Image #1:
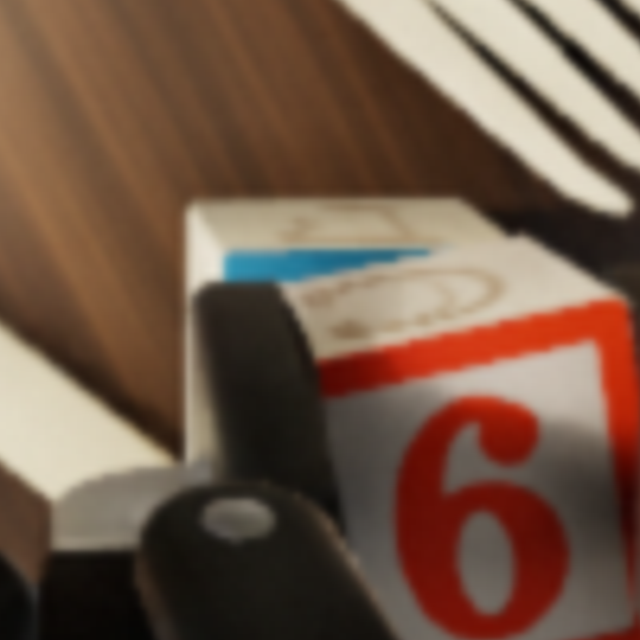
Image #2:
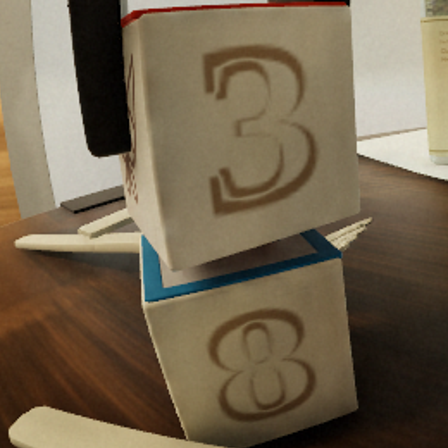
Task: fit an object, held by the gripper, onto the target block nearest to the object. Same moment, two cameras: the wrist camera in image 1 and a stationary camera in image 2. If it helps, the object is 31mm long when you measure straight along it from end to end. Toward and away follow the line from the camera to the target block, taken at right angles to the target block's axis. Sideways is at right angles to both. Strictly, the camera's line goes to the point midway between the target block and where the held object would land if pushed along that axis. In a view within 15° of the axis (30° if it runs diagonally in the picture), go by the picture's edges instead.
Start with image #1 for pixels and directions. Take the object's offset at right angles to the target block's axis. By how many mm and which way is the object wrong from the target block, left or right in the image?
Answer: 1 mm right
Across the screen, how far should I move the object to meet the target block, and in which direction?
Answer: 1 mm to the left
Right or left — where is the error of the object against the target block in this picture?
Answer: Right
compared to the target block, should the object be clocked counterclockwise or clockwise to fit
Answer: clockwise
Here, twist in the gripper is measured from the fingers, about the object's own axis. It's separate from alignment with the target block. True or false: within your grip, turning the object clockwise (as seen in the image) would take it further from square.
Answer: False
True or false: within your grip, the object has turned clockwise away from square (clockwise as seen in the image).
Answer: False
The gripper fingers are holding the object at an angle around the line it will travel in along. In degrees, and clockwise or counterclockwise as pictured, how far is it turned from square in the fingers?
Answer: 10 degrees, counterclockwise
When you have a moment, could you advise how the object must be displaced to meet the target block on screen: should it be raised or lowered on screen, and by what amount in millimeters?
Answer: Raised, 1 mm
